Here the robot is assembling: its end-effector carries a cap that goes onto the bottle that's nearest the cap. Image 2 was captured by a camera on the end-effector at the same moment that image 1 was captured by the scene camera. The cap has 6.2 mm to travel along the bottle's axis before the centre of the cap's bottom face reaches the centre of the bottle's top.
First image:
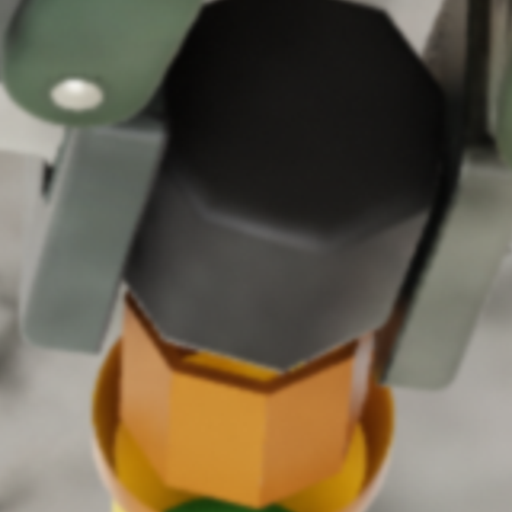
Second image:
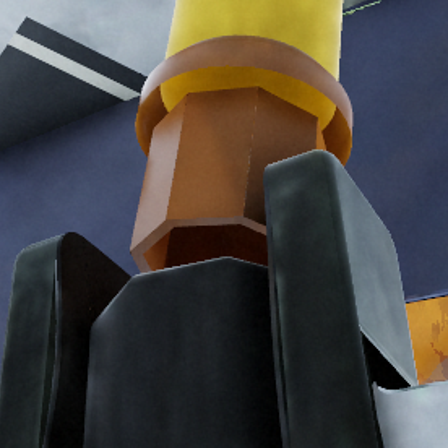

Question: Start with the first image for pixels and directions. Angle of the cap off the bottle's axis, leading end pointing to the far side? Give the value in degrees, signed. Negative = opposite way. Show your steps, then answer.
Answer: Leading end at (251, 243)
20 mm back along its center line: (295, 114)
If it were straight, that would be at (261, 101)
The difference has a component of 9.3 px to the near side
At about 9.77 px/mm, that's 9.3 / 9.77 = 1.0 mm
Its rear end leans asin(1.0 / 20) = 3° that way, so its leading end points to the far side
Answer: 3

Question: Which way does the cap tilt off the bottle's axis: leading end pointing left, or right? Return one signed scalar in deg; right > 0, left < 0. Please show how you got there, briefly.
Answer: Leading end at (251, 243)
20 mm back along its center line: (295, 114)
If it were straight, that would be at (261, 101)
The difference has a component of 34.8 px right
At about 12.27 px/mm, that's 34.8 / 12.27 = 2.8 mm
Its rear end leans asin(2.8 / 20) = 8° that way, so its leading end points left
Answer: -8

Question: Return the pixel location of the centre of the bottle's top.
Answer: (252, 289)

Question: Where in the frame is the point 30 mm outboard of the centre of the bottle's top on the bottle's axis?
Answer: (267, 76)

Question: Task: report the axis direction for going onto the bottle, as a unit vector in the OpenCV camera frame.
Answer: [-0.07, 0.56, 0.83]

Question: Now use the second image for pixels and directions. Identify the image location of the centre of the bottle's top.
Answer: (226, 269)

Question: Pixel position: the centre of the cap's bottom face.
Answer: (216, 317)

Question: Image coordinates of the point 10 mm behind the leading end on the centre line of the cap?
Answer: (219, 403)

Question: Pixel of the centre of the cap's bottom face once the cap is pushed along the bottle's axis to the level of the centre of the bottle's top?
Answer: (222, 268)

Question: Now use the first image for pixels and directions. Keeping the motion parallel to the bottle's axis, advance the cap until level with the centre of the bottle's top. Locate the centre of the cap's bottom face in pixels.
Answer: (248, 286)

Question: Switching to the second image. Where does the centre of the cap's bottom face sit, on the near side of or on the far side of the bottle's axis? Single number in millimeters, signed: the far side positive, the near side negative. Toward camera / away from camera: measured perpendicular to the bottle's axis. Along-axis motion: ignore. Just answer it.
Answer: -0.1

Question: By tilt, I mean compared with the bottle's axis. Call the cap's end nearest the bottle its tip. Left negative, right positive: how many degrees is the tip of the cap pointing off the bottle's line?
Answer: -8°

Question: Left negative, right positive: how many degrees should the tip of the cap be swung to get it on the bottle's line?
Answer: 8°
